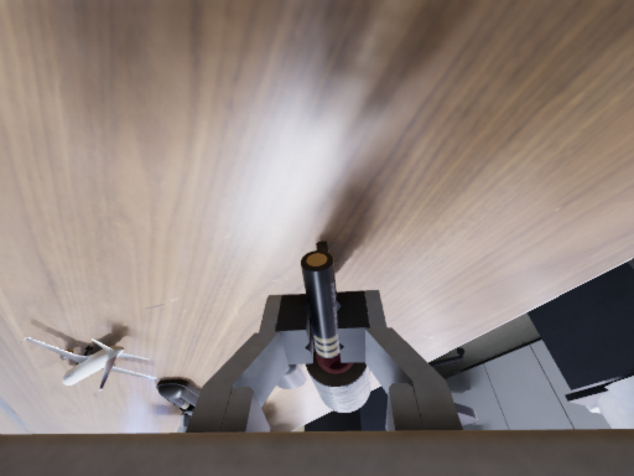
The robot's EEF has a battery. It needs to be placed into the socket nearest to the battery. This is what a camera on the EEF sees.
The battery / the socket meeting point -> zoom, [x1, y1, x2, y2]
[230, 240, 410, 420]
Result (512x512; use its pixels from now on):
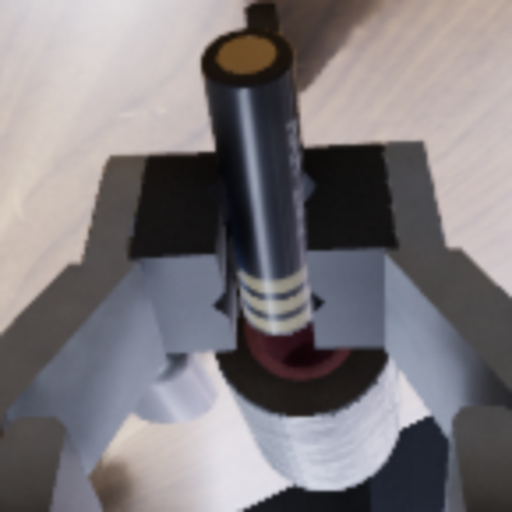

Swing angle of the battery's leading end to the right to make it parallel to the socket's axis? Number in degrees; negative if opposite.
+5.4

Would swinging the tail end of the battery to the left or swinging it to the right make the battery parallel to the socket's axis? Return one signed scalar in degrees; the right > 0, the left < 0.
-5.4

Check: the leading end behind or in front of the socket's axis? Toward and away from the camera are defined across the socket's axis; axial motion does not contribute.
In front

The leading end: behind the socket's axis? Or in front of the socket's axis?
In front

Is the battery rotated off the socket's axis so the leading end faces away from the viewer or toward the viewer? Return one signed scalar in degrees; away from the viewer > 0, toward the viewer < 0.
-9.8

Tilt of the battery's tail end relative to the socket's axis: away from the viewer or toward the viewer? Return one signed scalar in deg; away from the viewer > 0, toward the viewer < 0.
+9.8

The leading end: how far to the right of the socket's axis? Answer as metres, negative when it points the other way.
-0.0024

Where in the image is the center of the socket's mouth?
(301, 319)

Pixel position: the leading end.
(280, 308)

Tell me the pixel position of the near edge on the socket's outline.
(314, 366)

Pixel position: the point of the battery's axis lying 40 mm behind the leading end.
(250, 86)

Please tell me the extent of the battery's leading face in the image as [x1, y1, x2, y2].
[243, 276, 317, 341]

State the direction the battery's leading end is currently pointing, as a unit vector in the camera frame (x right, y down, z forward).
[0.11, 0.83, 0.55]

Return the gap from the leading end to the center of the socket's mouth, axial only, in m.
0.0186 m

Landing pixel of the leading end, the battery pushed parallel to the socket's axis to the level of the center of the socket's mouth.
(296, 360)

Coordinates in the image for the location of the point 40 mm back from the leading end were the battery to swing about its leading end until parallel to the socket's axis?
(229, 140)
